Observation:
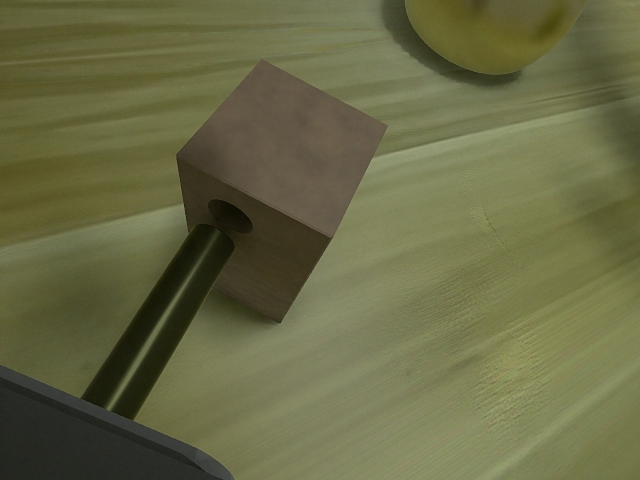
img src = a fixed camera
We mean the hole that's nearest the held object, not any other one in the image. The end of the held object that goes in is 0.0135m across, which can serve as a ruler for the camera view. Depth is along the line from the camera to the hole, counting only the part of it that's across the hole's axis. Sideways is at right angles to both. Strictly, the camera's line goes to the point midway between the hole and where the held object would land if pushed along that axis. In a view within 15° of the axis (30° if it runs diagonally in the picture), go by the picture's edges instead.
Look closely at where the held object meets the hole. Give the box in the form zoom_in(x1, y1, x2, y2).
zoom_in(90, 90, 370, 370)
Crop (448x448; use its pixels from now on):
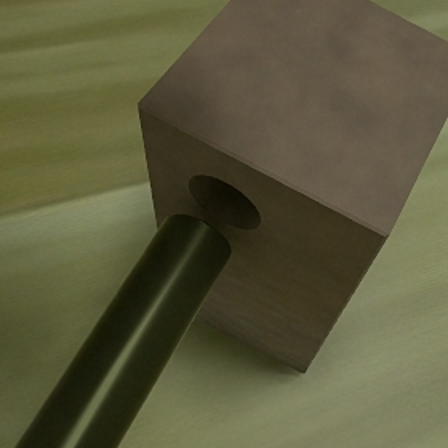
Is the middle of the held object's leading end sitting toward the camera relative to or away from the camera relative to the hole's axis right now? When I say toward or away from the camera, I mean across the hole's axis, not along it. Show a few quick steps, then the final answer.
Leading end at (199, 235), hole at (224, 203)
Gap along the axis ≈ 3.2 mm
Pushed straight in, it lands at (209, 222)
Its miss has a component of 24.0 px away from the camera
Scale that way ≈ 2.3 px/mm
Offset = 24.0 / 2.3 = 10.4 mm
Final answer: Away
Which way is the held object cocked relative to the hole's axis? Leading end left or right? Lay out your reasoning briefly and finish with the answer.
Leading end at (199, 235)
30 mm back along its center line: (110, 381)
If it were straight, that would be at (99, 378)
The difference has a component of 10.8 px right
At about 6.47 px/mm, that's 10.8 / 6.47 = 1.7 mm
Its tail end leans asin(1.7 / 30) = 3° that way, so its leading end points left
Final answer: Left
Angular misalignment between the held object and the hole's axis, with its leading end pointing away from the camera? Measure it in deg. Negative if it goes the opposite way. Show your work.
If it were straight, the held object would be seen about 68° from end-on
It's seen about 63° from end-on
Its tail end leans 68 - 63 = 5° toward the camera, so its leading end points away from the camera
Final answer: 5
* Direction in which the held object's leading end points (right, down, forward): [0.31, -0.78, 0.55]
